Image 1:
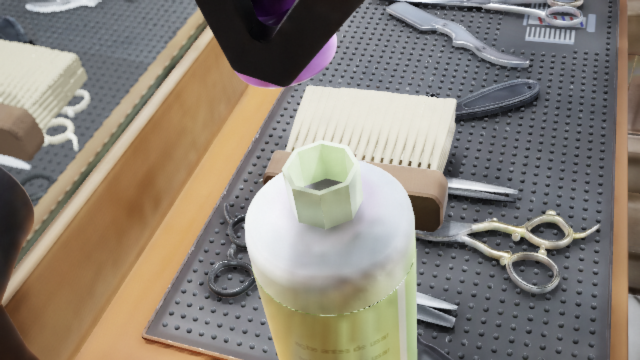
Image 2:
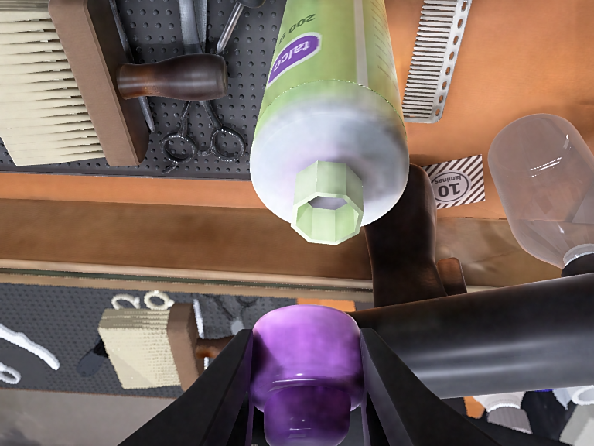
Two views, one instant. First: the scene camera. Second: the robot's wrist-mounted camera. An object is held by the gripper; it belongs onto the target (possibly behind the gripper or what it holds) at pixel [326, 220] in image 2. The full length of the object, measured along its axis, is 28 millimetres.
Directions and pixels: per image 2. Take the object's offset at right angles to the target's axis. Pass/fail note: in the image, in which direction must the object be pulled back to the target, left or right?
Right
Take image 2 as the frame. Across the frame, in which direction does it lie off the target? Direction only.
left
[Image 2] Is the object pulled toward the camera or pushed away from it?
pushed
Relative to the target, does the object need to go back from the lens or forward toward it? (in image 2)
Forward toward the lens, 7.1 mm.
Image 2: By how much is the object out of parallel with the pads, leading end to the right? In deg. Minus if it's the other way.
-1
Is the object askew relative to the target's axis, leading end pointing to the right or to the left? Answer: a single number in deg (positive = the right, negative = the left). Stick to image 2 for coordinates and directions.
-5
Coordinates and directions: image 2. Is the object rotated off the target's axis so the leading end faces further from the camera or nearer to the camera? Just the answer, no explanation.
nearer
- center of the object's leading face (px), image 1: (285, 54)
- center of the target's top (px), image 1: (320, 166)
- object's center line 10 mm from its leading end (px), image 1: (275, 22)
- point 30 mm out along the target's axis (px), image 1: (307, 81)
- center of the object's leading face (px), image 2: (305, 331)
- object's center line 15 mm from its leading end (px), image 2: (307, 388)
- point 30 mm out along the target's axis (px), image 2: (323, 301)
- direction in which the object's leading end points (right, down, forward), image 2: [-0.01, -0.74, 0.67]
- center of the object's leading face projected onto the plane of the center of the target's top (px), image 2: (312, 235)
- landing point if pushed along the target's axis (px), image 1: (302, 153)
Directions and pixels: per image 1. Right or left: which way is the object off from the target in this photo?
It's off to the left.
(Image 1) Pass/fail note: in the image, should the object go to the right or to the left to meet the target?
To the right
